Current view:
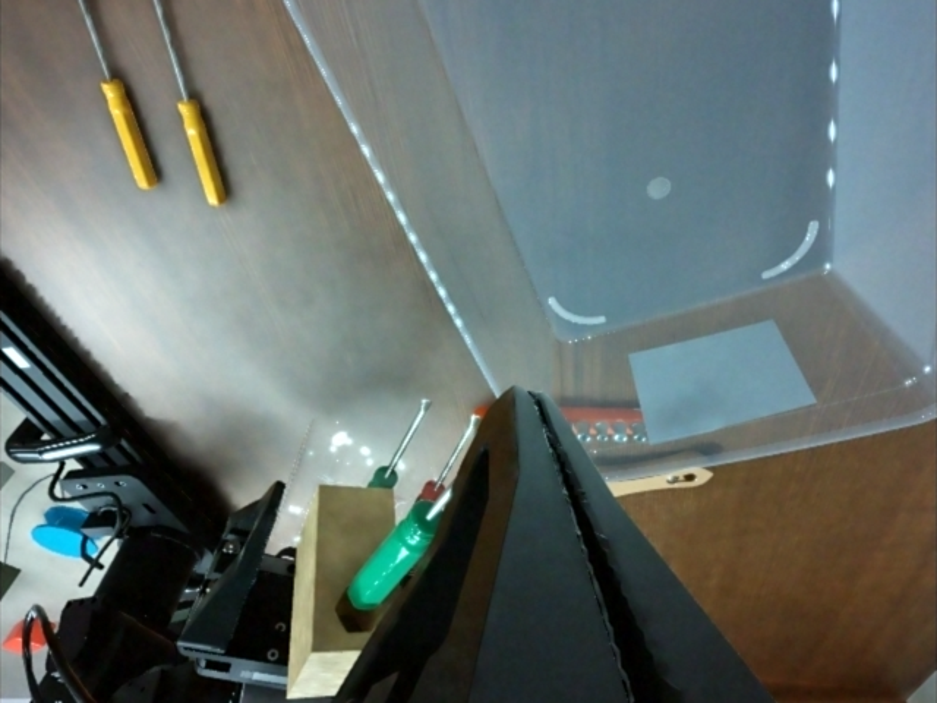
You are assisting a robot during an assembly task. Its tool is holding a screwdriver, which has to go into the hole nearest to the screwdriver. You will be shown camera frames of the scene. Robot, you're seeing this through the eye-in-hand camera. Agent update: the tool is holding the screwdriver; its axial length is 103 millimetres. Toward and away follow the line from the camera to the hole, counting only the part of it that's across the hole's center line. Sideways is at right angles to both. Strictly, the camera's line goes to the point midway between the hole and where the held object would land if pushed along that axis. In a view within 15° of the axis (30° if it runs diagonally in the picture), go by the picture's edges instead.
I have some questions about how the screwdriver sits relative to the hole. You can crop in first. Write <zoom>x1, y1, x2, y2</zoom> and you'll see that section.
<zoom>310, 530, 460, 680</zoom>
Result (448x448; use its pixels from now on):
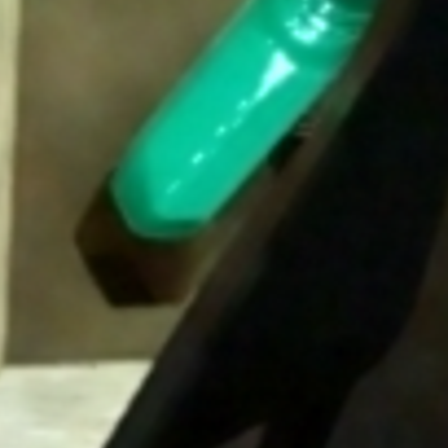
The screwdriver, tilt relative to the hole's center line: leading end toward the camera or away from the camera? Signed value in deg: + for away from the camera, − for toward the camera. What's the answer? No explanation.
-4.4
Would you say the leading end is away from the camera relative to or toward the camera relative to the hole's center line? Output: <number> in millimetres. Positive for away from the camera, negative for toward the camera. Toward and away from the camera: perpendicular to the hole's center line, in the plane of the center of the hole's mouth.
3
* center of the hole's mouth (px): x=146, y=234
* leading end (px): x=156, y=195
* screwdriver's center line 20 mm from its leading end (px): x=224, y=114
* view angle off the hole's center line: 23.6 degrees
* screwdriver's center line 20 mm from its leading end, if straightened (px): x=203, y=117
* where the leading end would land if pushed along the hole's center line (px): x=149, y=207
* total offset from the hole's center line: 3 mm
